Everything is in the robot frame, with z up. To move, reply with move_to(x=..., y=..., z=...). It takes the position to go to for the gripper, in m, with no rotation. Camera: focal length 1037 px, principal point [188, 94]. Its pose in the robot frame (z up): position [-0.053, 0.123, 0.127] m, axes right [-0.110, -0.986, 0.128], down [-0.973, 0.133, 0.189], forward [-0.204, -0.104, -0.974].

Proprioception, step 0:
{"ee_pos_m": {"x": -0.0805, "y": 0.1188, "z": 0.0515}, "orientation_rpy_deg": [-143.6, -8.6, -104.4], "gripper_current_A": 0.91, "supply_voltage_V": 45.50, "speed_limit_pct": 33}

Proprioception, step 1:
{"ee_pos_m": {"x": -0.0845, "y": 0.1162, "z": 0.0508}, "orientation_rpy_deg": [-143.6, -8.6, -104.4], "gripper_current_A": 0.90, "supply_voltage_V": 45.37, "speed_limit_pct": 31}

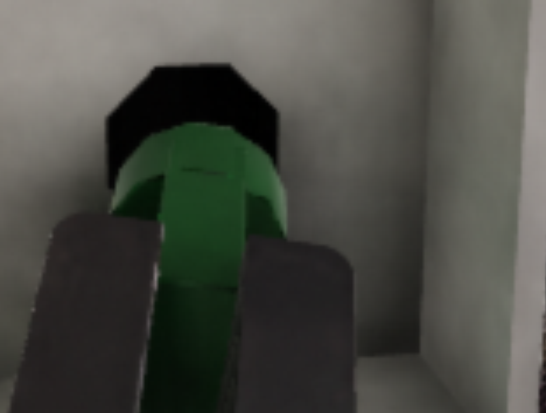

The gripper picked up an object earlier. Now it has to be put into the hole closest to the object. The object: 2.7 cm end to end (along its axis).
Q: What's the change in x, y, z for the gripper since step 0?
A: {"x": -0.0040, "y": -0.0026, "z": -0.0007}
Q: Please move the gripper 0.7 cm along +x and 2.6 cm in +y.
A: move_to(x=-0.0775, y=0.1422, z=0.0508)
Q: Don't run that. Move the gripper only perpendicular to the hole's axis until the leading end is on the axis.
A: move_to(x=-0.0819, y=0.1161, z=0.0508)
